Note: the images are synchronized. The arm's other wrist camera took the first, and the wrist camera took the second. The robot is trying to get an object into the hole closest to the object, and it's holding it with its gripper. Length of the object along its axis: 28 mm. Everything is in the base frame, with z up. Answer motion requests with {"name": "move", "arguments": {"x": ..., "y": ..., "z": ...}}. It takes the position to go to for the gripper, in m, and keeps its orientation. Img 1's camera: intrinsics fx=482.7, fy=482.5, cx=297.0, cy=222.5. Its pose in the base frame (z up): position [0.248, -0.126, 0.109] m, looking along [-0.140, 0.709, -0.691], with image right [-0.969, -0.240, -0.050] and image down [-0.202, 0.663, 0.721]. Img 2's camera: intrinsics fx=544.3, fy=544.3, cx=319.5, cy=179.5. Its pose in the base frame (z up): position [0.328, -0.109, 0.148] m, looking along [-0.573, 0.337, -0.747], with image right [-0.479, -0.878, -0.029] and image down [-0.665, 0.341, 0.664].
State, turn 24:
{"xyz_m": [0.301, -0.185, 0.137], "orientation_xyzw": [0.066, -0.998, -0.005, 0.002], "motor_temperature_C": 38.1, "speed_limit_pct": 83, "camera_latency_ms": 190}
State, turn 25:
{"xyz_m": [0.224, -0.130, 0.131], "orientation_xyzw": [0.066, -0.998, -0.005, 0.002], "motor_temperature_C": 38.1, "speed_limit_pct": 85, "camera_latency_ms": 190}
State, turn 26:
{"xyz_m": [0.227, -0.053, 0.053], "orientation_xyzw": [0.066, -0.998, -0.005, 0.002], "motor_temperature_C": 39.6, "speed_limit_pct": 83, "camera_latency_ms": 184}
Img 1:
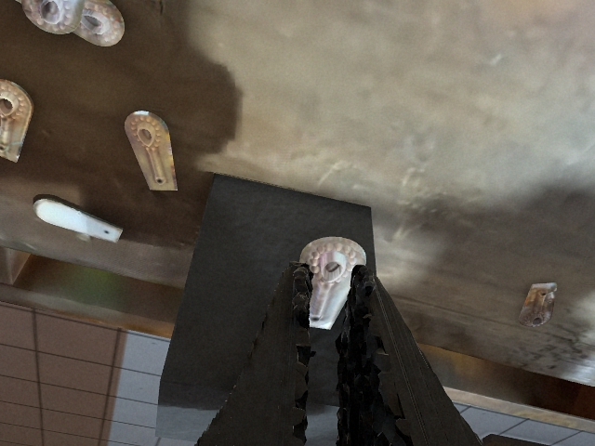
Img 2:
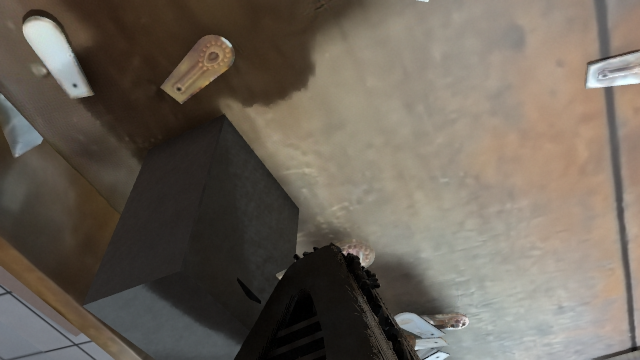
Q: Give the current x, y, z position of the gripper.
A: [0.227, -0.053, 0.053]
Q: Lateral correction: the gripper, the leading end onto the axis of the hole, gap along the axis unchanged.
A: {"name": "move", "arguments": {"x": 0.229, "y": -0.053, "z": 0.054}}
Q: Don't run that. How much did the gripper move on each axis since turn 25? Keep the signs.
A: [0.003, 0.077, -0.078]
